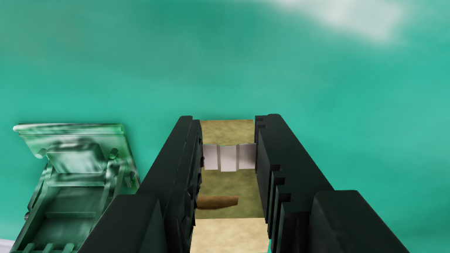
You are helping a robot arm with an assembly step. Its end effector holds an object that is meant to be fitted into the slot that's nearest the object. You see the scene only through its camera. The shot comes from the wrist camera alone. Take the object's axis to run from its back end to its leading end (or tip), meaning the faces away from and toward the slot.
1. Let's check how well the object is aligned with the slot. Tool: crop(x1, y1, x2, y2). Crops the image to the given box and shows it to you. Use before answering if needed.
crop(150, 80, 320, 250)
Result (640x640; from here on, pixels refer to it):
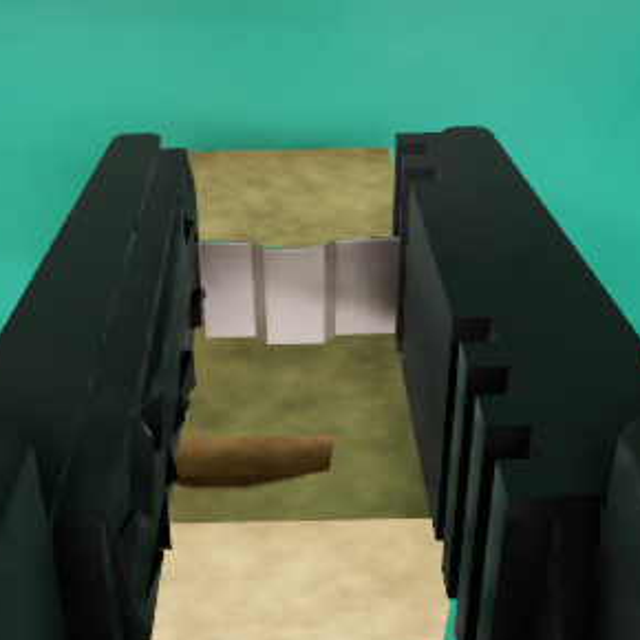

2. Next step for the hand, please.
Shift the object 7 mm left. Then guide it straight in.
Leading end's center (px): (304, 329)
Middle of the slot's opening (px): (232, 461)
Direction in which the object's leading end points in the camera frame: [0.02, 0.81, 0.59]

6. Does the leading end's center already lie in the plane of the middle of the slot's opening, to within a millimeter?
No
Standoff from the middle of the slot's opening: 18 mm
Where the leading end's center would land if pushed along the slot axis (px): (304, 460)
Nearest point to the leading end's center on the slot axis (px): (221, 330)
